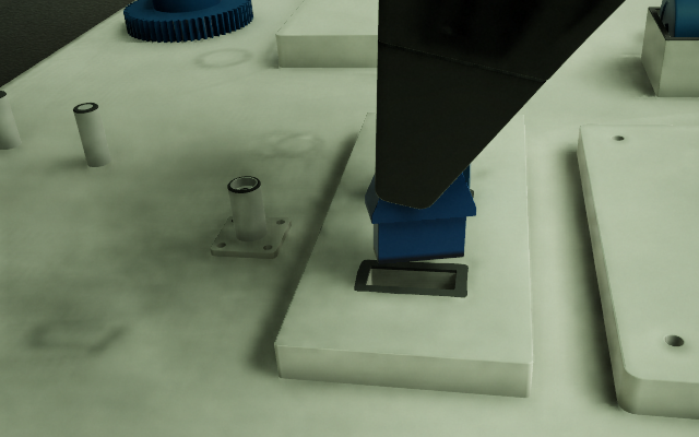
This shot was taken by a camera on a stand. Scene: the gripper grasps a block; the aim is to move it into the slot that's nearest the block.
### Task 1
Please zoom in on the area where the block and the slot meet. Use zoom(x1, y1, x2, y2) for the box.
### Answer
zoom(340, 130, 530, 320)
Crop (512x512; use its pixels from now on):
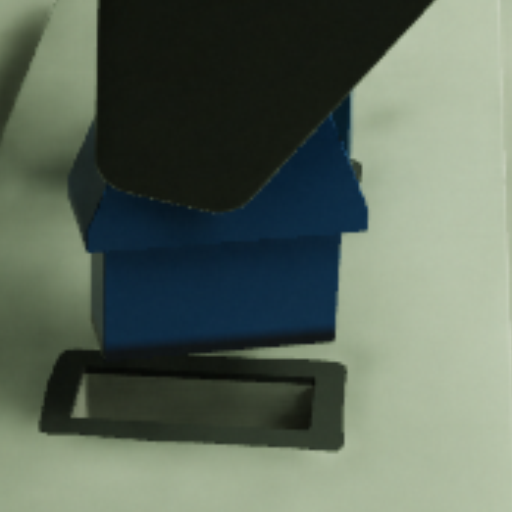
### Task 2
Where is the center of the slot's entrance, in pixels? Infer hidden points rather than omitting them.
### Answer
(193, 397)
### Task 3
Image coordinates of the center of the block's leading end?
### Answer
(211, 330)
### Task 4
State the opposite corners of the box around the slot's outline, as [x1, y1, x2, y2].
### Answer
[67, 365, 317, 431]
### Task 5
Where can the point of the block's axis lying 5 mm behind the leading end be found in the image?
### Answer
(213, 274)
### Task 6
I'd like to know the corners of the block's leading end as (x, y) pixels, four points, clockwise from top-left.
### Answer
(90, 319), (313, 301), (335, 342), (104, 361)
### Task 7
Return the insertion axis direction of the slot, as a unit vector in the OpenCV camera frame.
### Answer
[0.06, 0.86, 0.51]
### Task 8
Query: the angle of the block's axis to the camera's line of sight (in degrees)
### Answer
60
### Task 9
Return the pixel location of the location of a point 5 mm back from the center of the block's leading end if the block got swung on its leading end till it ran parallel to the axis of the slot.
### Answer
(210, 276)
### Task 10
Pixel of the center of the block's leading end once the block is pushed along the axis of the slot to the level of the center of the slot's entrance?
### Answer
(212, 404)
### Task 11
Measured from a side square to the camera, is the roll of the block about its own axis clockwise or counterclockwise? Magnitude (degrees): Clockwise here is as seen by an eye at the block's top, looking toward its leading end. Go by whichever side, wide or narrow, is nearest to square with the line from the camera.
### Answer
13 degrees counterclockwise
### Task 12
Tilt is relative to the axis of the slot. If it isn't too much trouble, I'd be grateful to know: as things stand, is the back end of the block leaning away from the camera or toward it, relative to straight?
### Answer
Away
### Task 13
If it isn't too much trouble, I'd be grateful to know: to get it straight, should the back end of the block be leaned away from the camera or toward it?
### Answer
Toward
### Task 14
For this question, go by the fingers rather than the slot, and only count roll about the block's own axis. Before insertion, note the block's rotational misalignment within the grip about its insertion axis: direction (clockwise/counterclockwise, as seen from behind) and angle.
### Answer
Counterclockwise, 13°
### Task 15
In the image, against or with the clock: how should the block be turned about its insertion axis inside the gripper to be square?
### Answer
with the clock
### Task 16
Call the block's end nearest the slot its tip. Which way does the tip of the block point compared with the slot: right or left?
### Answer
Left
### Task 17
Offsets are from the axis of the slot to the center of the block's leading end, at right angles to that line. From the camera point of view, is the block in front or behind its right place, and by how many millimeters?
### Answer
In front, 1 mm
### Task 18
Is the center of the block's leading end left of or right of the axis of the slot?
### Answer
Right
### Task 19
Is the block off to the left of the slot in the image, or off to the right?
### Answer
It's off to the right.
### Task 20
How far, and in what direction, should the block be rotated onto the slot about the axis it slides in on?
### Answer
18 degrees clockwise
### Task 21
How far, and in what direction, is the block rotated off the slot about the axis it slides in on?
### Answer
18 degrees counterclockwise
